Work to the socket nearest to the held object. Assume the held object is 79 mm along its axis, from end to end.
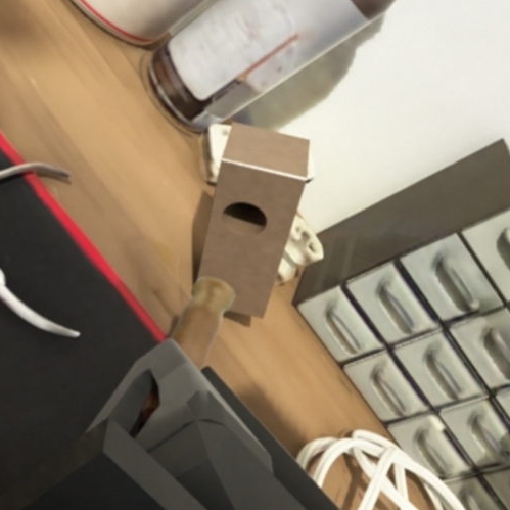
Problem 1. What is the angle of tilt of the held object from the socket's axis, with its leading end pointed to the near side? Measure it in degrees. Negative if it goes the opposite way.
4
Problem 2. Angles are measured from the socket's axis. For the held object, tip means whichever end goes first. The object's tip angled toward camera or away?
toward
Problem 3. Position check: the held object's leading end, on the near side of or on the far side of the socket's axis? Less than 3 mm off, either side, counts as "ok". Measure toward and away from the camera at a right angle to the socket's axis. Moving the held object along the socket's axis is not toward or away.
Near side
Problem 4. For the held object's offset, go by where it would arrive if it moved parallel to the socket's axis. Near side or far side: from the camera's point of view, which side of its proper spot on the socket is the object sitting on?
Near side
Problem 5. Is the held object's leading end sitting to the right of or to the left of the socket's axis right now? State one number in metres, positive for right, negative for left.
-0.0050
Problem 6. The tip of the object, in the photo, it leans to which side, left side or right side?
right
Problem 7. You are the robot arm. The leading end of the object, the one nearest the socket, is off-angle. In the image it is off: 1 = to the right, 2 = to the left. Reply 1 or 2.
1
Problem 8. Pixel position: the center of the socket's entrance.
[244, 219]
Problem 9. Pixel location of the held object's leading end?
[215, 288]
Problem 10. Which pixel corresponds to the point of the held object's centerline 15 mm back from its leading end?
[202, 320]
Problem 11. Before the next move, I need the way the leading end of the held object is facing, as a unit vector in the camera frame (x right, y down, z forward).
[0.28, -0.57, 0.77]
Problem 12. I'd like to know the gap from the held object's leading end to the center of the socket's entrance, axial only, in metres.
0.0509
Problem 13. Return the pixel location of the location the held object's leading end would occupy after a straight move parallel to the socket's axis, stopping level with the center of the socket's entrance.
[235, 204]
